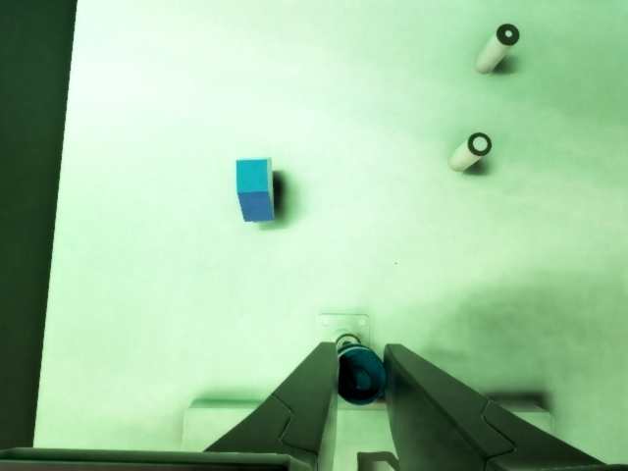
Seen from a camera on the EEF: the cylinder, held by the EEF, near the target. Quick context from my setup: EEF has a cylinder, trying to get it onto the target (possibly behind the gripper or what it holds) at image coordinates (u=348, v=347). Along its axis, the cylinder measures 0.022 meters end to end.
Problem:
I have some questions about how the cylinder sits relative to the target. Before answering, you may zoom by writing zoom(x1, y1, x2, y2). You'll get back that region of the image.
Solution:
zoom(300, 310, 400, 410)
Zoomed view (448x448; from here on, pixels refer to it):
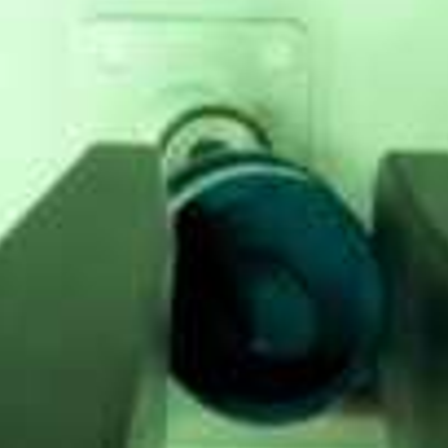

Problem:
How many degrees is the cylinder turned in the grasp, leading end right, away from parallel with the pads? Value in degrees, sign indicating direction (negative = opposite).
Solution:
0.6

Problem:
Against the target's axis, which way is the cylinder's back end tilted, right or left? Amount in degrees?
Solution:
2.1° left

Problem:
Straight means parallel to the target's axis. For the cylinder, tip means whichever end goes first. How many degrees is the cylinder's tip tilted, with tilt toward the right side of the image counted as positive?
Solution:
2.1°

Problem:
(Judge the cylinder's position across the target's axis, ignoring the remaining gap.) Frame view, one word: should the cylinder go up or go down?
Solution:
up

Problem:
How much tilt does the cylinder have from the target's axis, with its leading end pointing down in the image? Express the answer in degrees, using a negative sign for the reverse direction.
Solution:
4.5

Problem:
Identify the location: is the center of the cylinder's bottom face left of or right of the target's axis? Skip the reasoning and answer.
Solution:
Right

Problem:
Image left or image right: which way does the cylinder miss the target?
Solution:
Image right
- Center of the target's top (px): [214, 169]
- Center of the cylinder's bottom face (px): [244, 265]
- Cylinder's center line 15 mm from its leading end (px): [267, 299]
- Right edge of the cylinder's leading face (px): [360, 265]
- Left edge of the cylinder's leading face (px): [128, 265]
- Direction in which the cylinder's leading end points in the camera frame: [0.01, 0.20, 0.98]

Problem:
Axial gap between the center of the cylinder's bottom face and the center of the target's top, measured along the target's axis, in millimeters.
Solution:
Can't tell exactly when looking along the axis: probably 0 to 8 mm. A side view would help.
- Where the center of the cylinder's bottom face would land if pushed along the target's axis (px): [232, 245]
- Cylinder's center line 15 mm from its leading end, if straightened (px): [277, 321]
